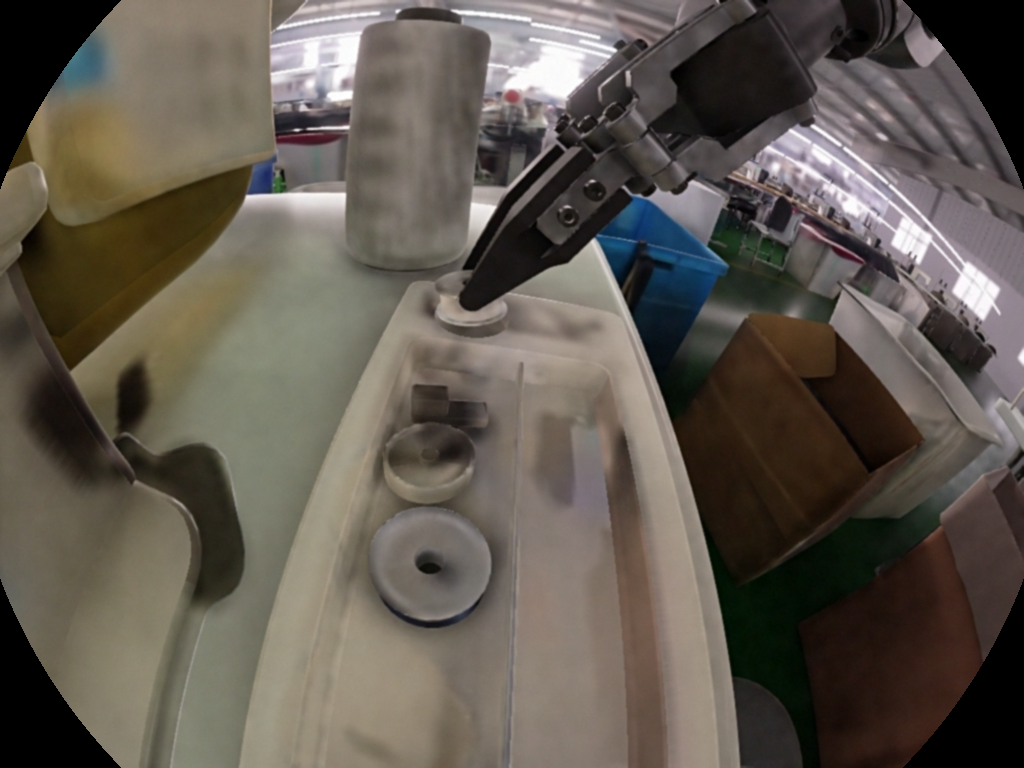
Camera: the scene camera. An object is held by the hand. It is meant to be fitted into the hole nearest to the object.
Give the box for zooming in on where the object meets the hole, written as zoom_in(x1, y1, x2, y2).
zoom_in(400, 230, 560, 390)
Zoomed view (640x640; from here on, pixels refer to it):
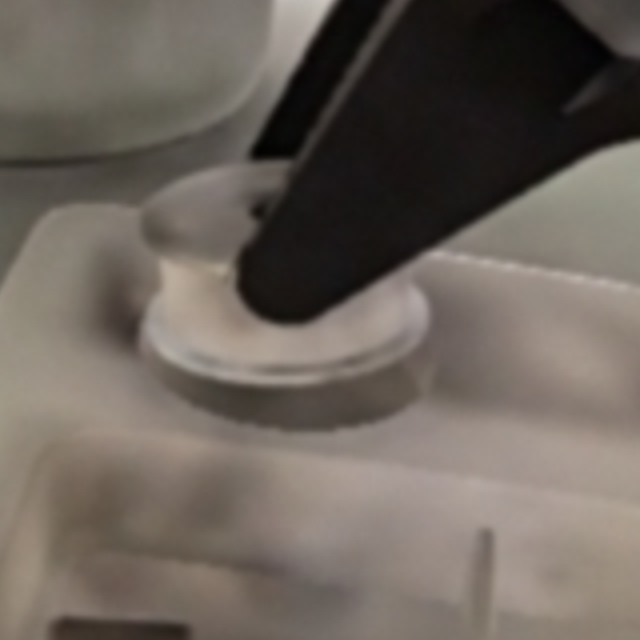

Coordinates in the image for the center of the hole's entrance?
(287, 344)

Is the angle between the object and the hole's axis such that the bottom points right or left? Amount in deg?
8° right

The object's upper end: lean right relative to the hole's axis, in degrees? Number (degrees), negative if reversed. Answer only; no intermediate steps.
-8

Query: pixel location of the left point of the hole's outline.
(138, 327)

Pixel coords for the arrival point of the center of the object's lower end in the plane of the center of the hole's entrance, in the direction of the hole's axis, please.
(282, 353)

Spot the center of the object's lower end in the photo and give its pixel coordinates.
(287, 319)

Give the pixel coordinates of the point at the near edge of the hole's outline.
(277, 431)

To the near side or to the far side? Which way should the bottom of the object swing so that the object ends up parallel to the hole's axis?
far side

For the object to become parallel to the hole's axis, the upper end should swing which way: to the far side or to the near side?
near side

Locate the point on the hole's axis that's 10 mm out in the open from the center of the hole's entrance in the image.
(299, 250)

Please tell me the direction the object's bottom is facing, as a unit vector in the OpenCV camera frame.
[-0.03, 0.80, 0.60]

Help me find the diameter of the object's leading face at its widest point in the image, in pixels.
283

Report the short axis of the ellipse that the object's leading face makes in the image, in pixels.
124

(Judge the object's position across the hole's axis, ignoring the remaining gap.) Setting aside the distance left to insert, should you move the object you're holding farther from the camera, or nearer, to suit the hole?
Farther

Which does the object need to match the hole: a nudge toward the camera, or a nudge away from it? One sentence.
It needs a nudge away from the camera.
